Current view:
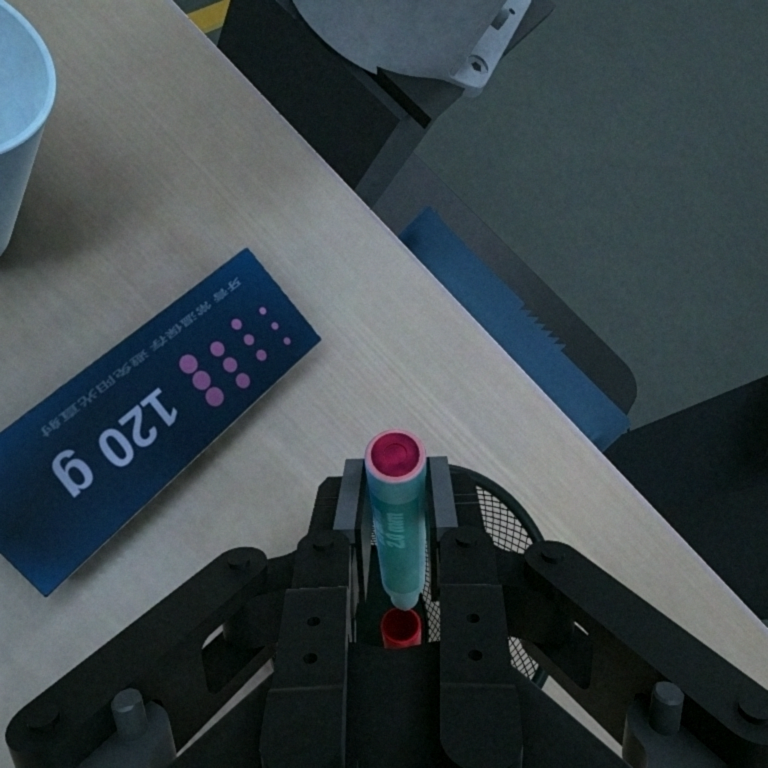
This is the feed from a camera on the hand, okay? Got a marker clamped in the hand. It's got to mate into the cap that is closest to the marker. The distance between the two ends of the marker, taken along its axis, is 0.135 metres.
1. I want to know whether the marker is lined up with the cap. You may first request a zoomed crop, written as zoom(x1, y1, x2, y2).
zoom(360, 550, 460, 650)
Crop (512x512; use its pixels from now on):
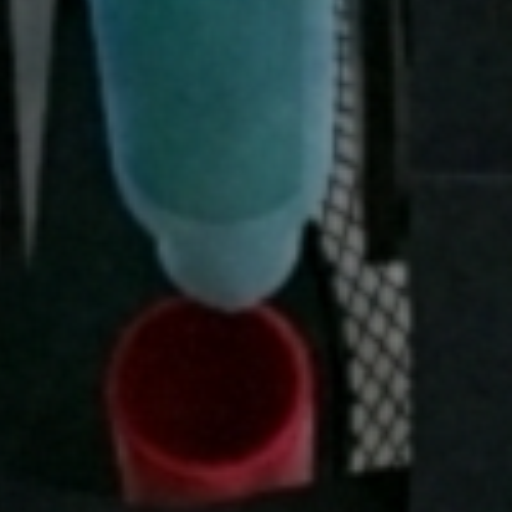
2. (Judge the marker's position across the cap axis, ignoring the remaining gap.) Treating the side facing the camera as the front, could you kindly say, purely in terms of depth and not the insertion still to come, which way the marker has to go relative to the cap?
Toward the front
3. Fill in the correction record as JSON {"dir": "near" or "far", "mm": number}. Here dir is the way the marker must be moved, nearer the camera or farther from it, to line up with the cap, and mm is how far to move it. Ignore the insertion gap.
{"dir": "near", "mm": 5.9}
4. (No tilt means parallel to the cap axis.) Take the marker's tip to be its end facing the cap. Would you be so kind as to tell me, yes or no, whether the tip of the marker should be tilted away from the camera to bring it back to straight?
No
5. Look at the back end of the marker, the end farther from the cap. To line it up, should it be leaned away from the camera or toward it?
Away
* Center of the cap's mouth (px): (209,382)
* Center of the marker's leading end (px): (232,291)
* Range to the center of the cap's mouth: 30.7 cm
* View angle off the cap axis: 27.7°
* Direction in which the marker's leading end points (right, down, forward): [0.04, 0.56, 0.83]
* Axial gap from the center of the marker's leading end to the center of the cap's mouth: 3.5 mm
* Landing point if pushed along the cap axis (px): (233,313)
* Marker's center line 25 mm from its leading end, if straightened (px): (220,126)
